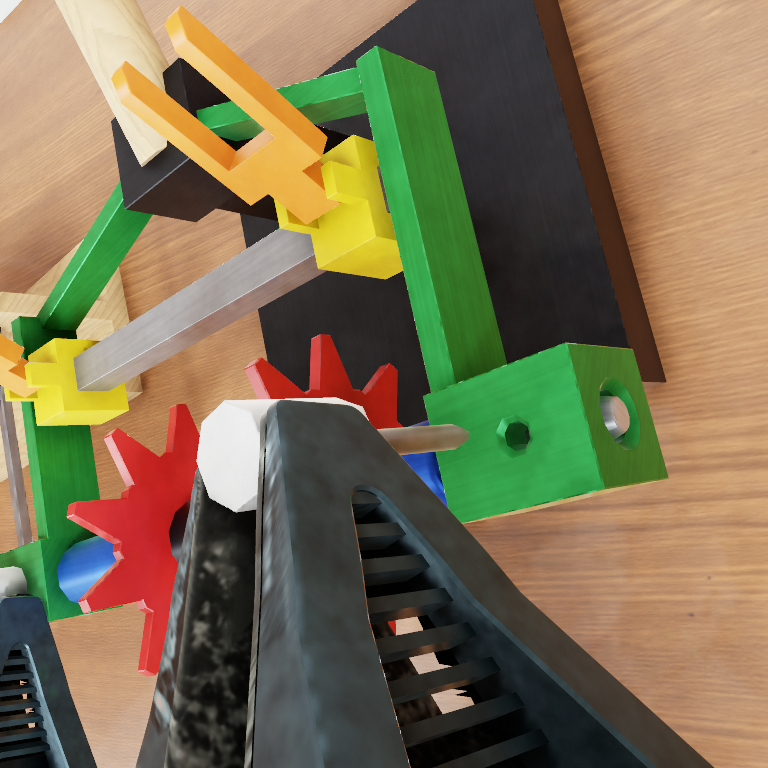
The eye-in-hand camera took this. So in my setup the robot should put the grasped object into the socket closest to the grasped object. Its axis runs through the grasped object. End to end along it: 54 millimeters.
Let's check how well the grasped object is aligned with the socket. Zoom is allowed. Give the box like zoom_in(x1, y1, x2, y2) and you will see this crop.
zoom_in(330, 330, 550, 550)
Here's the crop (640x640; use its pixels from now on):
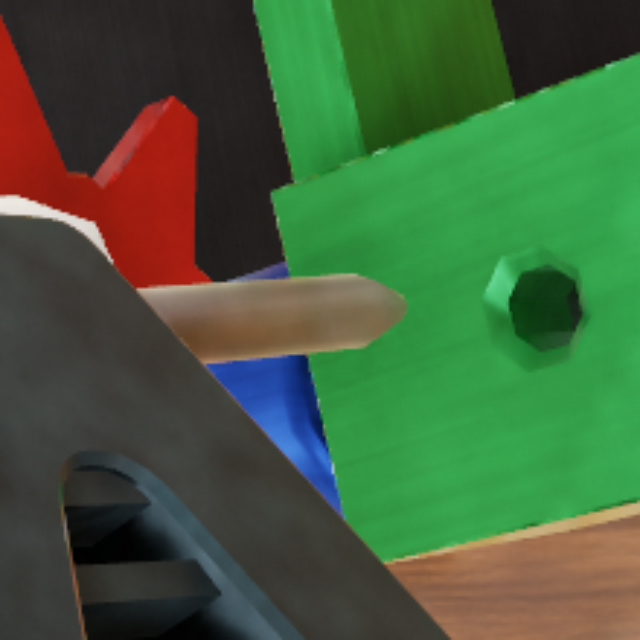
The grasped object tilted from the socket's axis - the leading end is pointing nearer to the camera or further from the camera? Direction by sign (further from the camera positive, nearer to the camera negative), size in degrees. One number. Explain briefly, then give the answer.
Leading end at (397, 307)
20 mm back along its center line: (187, 325)
If it were straight, that would be at (187, 318)
The difference has a component of 0.2 px further from the camera
At about 13.35 px/mm, that's 0.2 / 13.35 = 0.0 mm
Its rear end leans asin(0.0 / 20) = 0° that way
Final answer: 0
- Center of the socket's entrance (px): (535, 308)
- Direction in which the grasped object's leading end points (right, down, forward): [0.67, -0.01, 0.75]
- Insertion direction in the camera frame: [0.67, 0.01, 0.75]
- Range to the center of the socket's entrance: 16.9 cm
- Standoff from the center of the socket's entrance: 15.5 mm
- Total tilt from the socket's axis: 1 degree
